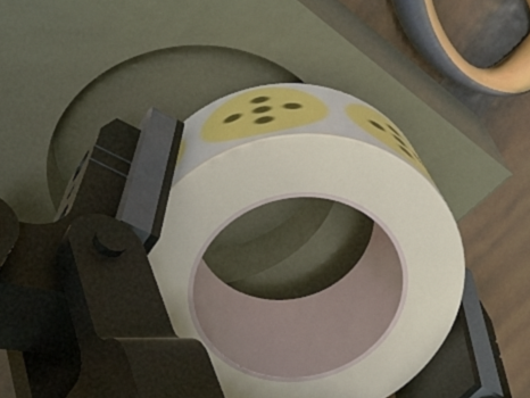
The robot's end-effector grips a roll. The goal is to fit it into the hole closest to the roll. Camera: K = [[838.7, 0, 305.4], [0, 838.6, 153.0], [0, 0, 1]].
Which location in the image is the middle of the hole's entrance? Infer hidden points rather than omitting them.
(198, 177)

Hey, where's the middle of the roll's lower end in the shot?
(285, 222)

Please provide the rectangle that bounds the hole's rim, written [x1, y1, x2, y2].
[46, 45, 342, 286]

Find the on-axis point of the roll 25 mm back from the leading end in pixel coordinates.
(298, 284)

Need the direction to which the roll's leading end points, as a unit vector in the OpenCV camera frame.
[-0.12, -0.39, 0.91]

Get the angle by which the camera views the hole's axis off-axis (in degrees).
35 deg

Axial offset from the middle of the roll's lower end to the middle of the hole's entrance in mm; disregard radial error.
18.0 mm

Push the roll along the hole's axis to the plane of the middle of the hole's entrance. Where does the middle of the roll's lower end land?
(275, 174)

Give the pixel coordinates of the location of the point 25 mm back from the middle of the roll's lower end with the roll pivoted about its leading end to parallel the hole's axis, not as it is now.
(300, 303)

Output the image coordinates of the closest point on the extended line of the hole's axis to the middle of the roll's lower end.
(201, 226)

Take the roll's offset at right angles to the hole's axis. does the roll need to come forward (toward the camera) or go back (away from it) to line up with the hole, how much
forward, 2.1 mm

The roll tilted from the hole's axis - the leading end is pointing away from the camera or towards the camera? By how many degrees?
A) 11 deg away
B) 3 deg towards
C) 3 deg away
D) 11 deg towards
A

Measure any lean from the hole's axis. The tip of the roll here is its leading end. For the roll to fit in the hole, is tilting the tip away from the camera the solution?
No

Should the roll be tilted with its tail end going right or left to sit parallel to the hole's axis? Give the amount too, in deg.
0 deg

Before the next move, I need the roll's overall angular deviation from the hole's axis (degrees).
11 deg
